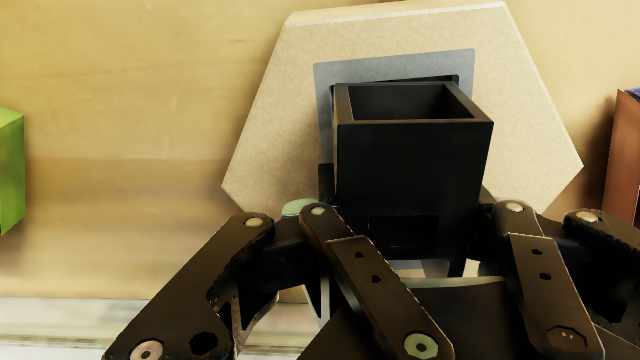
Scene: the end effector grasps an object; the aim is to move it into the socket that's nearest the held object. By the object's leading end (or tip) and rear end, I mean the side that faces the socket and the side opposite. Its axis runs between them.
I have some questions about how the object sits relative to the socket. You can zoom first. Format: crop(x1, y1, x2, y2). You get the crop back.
crop(270, 0, 600, 330)
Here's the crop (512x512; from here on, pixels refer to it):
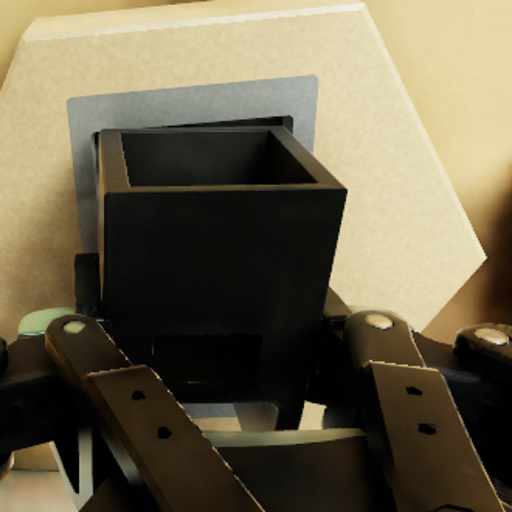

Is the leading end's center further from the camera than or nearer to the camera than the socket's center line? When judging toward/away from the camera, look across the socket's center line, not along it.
Nearer

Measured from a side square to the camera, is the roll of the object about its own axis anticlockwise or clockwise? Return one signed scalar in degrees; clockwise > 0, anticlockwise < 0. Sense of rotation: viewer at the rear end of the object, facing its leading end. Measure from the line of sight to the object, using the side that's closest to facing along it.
18

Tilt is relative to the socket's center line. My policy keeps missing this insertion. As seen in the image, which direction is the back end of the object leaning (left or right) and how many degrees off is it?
Right, 4 degrees

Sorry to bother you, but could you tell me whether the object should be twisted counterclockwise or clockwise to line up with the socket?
Counterclockwise
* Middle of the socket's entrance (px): (192, 275)
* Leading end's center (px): (180, 275)
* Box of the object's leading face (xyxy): [96, 125, 286, 395]
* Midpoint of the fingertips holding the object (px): (181, 283)
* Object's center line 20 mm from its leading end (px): (192, 314)
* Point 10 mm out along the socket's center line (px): (196, 294)
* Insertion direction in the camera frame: [0.06, -0.50, 0.87]
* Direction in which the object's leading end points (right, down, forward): [-0.01, -0.48, 0.88]
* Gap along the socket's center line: 3.2 mm
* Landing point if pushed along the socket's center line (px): (180, 269)
